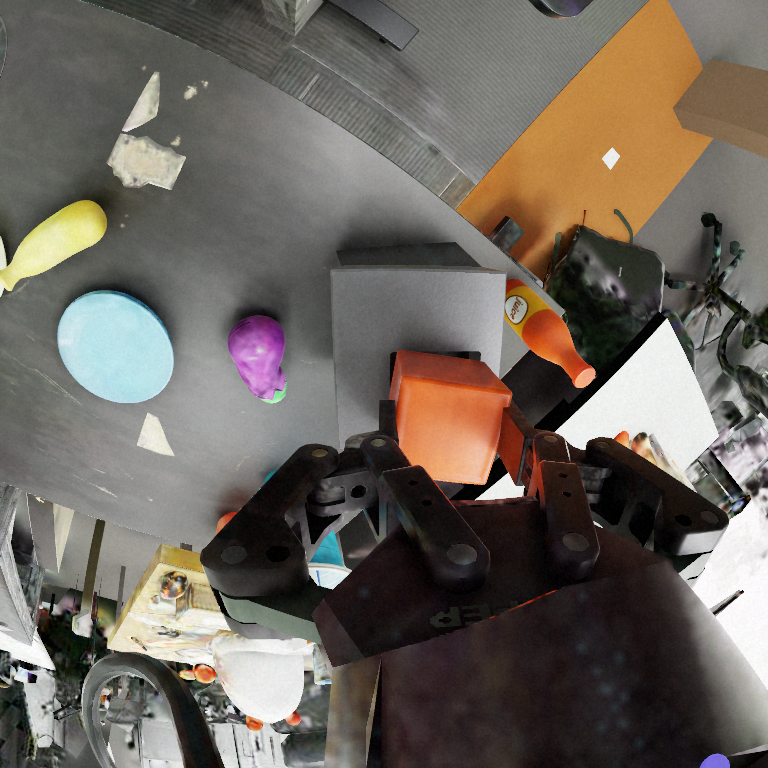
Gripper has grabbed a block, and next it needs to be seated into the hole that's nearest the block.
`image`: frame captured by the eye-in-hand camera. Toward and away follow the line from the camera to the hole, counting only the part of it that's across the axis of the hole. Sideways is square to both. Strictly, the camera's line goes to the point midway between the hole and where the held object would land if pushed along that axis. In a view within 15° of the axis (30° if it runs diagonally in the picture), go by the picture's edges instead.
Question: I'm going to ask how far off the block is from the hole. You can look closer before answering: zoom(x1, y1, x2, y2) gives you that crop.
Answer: zoom(330, 290, 510, 470)
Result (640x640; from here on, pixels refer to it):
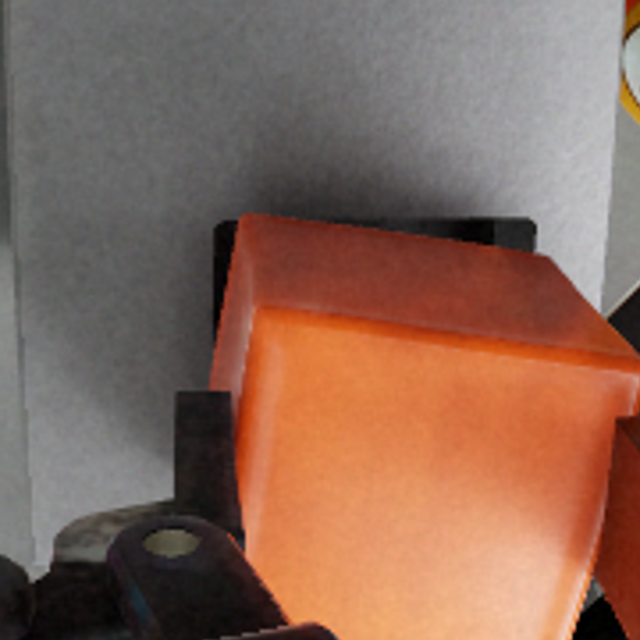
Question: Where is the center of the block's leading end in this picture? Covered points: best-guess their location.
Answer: (369, 377)
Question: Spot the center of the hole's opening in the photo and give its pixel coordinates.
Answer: (371, 369)
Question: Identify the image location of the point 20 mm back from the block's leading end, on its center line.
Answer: (388, 432)
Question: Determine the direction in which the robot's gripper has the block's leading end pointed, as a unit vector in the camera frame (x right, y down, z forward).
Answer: [-0.01, -0.35, 0.94]
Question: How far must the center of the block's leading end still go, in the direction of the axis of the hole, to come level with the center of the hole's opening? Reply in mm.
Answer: 2 mm
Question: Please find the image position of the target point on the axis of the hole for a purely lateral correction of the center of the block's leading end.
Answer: (373, 374)
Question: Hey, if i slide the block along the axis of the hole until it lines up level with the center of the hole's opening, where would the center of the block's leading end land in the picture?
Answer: (367, 372)
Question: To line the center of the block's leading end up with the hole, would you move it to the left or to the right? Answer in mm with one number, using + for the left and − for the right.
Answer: -1
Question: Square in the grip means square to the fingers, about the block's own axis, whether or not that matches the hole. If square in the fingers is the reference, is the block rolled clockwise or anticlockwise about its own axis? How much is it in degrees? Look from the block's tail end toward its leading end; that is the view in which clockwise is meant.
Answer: Clockwise, 9 degrees
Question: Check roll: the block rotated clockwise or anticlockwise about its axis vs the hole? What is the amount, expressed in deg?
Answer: Clockwise, 9 degrees
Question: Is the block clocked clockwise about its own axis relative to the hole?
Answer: Yes
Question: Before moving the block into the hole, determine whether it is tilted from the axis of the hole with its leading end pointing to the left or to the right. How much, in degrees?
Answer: 0 degrees
